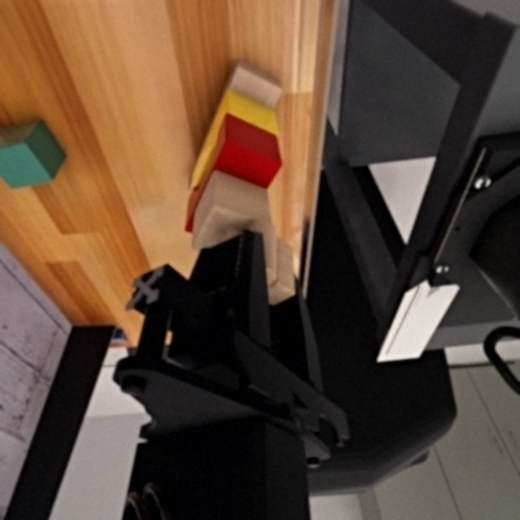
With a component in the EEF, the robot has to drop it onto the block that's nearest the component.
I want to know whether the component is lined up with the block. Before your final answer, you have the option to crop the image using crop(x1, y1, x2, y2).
crop(150, 130, 400, 380)
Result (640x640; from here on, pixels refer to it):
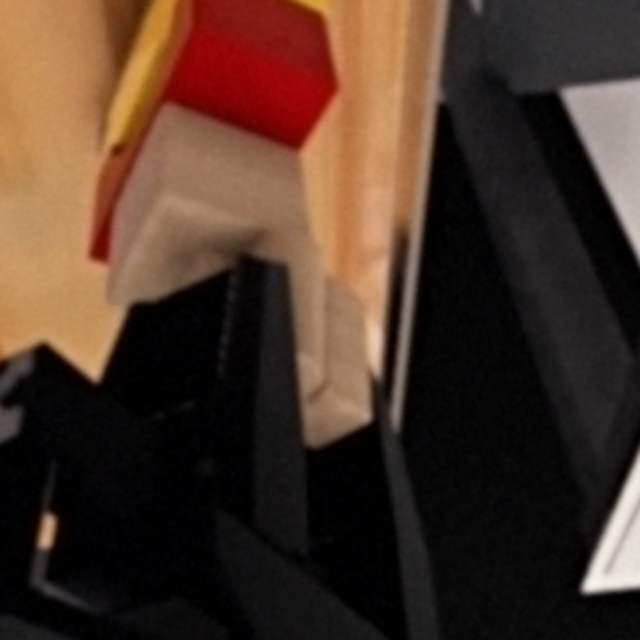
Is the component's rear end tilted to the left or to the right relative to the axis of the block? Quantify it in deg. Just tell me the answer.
Left, 6°
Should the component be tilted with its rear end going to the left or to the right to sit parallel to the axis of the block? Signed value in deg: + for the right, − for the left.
6
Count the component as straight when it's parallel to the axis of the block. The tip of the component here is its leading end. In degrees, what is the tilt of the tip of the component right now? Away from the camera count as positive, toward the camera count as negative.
-2°
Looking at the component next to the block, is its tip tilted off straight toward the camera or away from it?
Its tip is tilted off toward the camera.
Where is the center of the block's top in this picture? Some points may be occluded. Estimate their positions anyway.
(207, 279)
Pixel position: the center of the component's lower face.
(270, 289)
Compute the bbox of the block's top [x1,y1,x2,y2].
[103, 196, 317, 348]
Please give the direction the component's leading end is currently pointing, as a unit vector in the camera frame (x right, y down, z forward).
[0.04, -0.77, 0.64]
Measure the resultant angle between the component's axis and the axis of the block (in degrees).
7°
